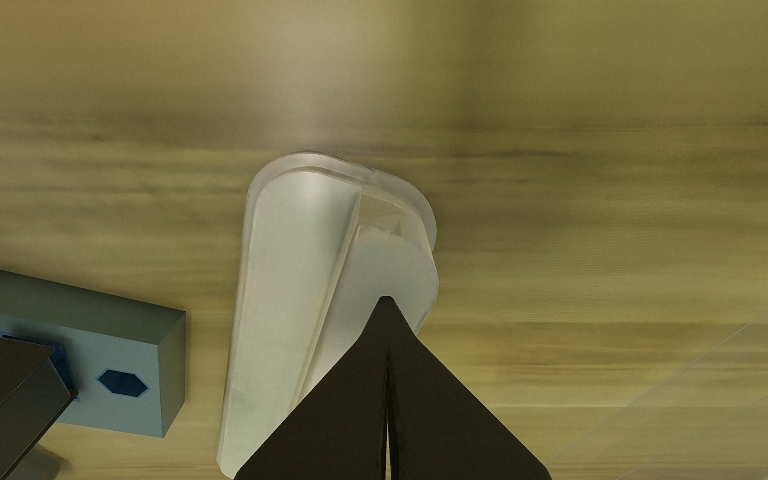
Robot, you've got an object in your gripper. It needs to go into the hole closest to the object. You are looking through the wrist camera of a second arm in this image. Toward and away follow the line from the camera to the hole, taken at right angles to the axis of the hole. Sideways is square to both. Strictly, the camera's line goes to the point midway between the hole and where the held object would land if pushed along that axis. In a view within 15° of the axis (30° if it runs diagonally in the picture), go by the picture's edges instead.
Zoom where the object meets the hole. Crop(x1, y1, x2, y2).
crop(0, 270, 140, 410)
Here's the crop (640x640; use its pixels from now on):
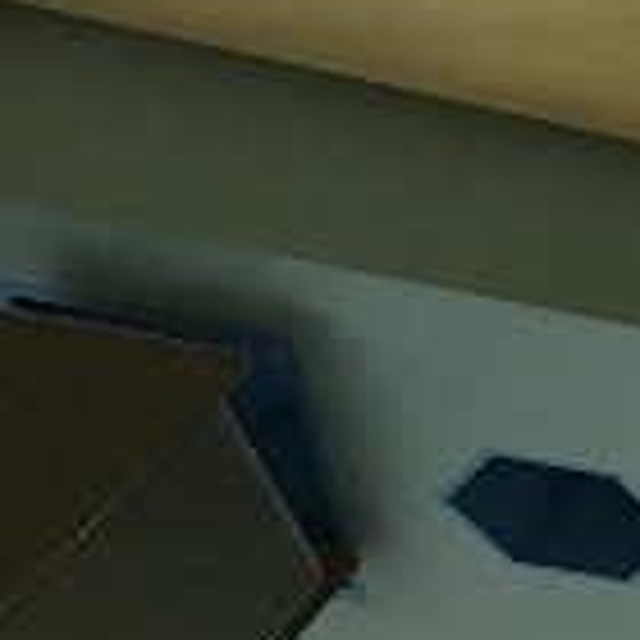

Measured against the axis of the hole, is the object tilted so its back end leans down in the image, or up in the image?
down

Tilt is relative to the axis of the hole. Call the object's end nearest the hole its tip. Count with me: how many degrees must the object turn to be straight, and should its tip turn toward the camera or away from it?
5 degrees, away from the camera.

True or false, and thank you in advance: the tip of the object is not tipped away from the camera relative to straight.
True

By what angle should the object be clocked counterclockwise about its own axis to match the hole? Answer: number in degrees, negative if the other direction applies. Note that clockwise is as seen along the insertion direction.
0

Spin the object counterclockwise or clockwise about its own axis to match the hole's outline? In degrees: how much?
0 degrees

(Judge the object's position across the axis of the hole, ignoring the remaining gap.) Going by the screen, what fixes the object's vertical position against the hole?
Bring it lower

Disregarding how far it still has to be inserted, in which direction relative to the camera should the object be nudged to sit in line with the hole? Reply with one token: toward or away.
away

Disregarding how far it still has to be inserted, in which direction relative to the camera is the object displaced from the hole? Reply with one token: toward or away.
toward

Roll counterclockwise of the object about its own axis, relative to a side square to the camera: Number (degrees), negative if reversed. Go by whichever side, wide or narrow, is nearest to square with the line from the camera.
32

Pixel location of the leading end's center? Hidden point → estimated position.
(199, 434)

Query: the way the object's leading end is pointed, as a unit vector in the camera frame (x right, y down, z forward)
[0.02, -0.59, 0.81]

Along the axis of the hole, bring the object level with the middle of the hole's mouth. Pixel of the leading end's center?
(219, 416)
